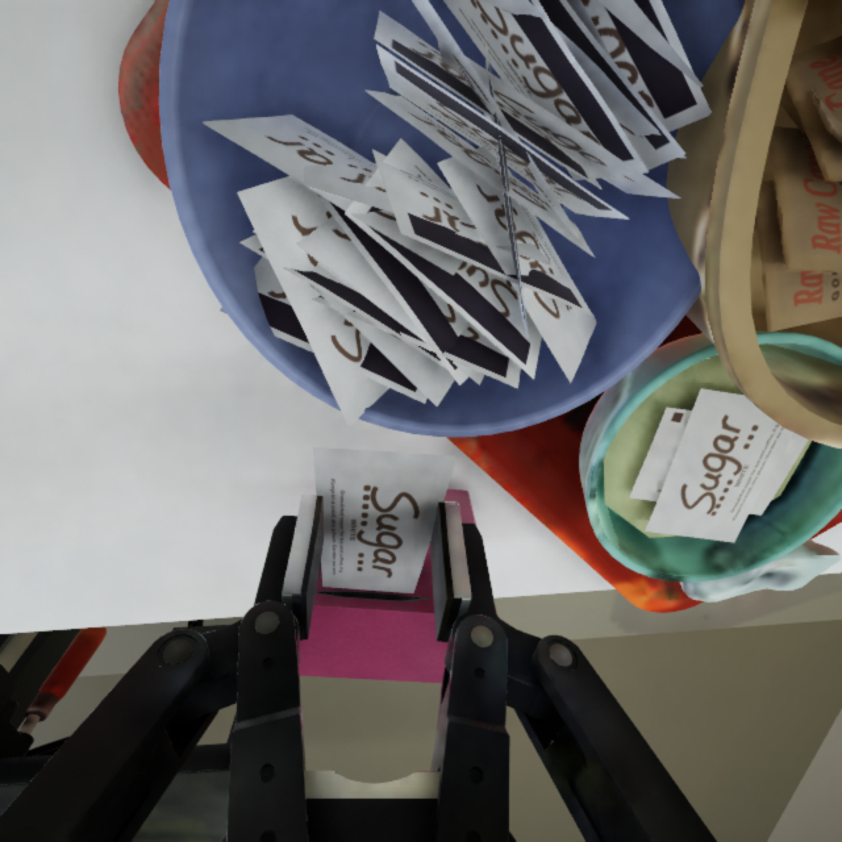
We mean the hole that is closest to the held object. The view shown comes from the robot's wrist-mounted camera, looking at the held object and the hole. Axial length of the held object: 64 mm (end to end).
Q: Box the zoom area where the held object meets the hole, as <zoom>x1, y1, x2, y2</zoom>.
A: <zoom>250, 370, 520, 640</zoom>
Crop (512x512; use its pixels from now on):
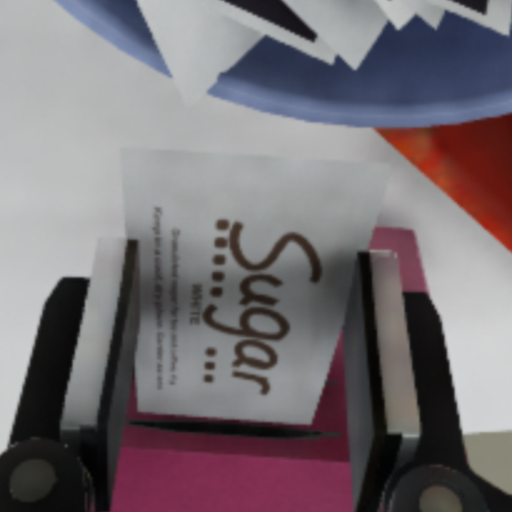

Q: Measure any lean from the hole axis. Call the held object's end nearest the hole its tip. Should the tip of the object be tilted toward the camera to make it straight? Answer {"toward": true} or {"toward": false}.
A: {"toward": true}

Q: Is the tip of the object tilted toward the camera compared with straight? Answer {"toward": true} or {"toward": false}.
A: {"toward": false}

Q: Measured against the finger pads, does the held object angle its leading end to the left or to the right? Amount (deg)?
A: Left, 2 degrees

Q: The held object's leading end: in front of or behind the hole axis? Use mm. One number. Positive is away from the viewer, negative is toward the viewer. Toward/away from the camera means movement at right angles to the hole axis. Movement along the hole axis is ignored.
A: 0.3
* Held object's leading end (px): [225, 418]
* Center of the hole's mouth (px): [226, 429]
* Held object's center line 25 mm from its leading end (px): [237, 329]
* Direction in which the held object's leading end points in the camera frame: [-0.15, 0.83, 0.54]
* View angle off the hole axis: 44 degrees
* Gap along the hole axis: 2.4 mm
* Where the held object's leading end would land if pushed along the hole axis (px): [224, 427]
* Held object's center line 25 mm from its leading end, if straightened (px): [236, 315]
